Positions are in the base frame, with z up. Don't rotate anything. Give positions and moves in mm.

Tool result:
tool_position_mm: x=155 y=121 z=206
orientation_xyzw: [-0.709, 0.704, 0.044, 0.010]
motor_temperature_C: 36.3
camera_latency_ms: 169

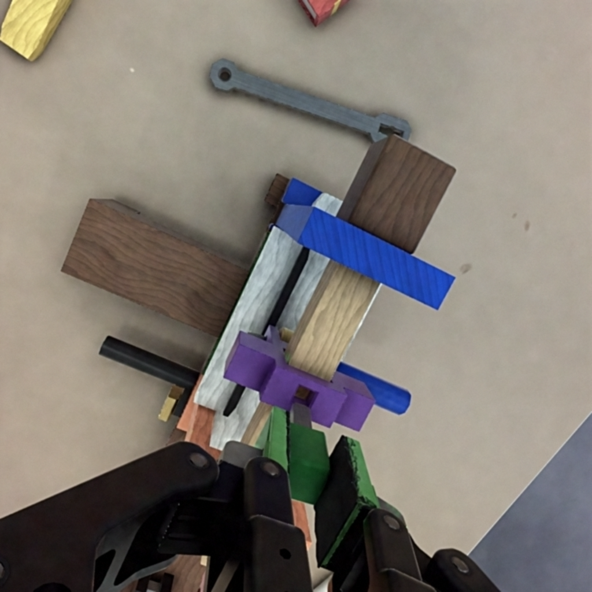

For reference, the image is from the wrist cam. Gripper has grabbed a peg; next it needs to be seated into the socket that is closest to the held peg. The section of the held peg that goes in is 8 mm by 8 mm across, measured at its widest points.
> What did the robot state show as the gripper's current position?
x=155 y=121 z=206
